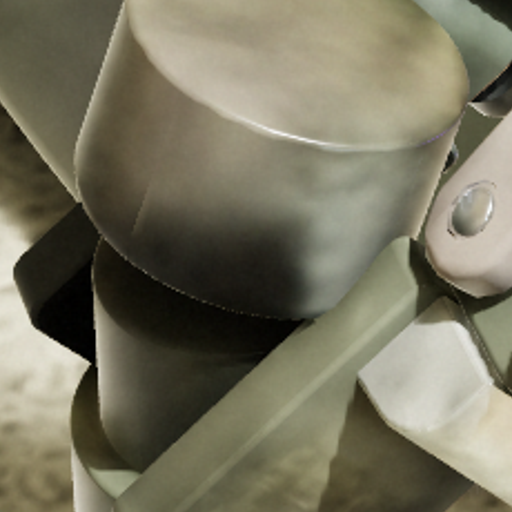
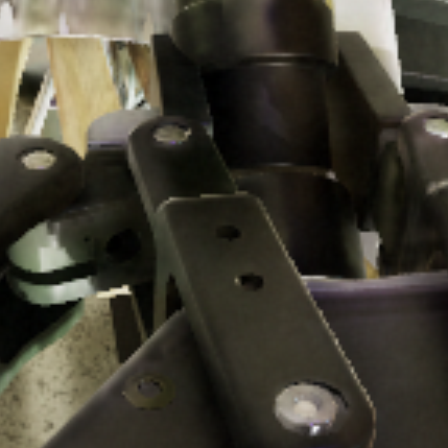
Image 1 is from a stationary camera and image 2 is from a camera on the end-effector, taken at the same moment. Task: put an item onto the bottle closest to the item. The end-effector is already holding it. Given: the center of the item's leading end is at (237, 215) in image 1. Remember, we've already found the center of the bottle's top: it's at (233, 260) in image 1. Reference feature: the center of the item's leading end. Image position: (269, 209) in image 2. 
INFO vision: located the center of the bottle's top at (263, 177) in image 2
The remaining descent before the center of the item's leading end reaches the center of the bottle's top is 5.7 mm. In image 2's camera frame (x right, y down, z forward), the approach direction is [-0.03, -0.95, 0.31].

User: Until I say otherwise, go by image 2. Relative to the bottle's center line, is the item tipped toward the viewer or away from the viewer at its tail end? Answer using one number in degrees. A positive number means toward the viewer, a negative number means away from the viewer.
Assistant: 19

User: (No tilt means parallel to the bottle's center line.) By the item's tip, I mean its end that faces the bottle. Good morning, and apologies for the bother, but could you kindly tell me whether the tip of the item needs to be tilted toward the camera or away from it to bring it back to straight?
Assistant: Toward

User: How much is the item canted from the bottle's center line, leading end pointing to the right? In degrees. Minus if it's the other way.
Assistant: -3

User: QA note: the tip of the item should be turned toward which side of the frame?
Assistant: Right

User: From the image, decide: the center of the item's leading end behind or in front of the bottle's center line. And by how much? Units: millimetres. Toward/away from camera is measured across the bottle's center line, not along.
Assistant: 0.2 mm in front
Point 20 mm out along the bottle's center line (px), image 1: (227, 84)
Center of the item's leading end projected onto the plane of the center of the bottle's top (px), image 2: (267, 177)
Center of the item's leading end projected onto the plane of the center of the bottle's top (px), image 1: (239, 264)
